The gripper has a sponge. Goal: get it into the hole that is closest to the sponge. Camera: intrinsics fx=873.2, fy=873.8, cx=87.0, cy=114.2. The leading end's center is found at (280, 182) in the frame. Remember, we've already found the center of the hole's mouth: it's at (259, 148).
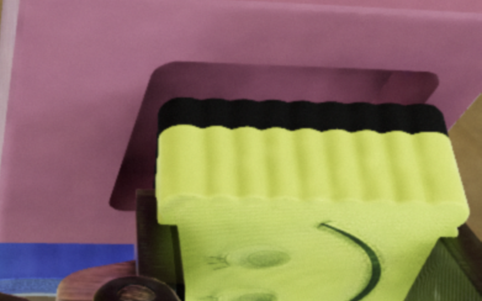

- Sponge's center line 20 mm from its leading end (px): (291, 271)
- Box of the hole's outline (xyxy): [105, 59, 449, 214]
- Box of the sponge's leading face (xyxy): [148, 94, 449, 254]
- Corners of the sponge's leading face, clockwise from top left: (158, 94), (449, 102), (379, 254), (148, 246)
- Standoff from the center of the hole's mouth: 10.1 mm
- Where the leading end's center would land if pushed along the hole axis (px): (271, 139)
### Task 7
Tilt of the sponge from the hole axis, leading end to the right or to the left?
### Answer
Right
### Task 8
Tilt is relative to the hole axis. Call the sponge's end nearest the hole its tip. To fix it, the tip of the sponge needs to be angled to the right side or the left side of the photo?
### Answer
It needs to be angled to the left side.
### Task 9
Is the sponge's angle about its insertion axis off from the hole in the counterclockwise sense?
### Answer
Yes.
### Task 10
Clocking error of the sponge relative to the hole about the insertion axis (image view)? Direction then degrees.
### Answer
CCW 9.0 deg
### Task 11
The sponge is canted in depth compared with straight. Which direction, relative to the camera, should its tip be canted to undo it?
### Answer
Toward the camera
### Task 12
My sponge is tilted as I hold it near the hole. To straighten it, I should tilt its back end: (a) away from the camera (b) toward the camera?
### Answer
a
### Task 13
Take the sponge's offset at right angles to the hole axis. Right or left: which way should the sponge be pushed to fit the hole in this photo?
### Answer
It should be pushed to the left.
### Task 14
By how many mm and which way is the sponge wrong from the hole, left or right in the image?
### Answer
2.8 mm right
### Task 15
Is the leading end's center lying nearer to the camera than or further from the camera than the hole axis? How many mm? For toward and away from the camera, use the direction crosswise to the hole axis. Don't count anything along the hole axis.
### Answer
Nearer, 2.6 mm
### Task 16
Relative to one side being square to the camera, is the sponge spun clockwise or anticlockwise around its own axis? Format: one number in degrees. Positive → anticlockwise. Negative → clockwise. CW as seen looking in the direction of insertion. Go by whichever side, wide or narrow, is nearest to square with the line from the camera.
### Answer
-12.3
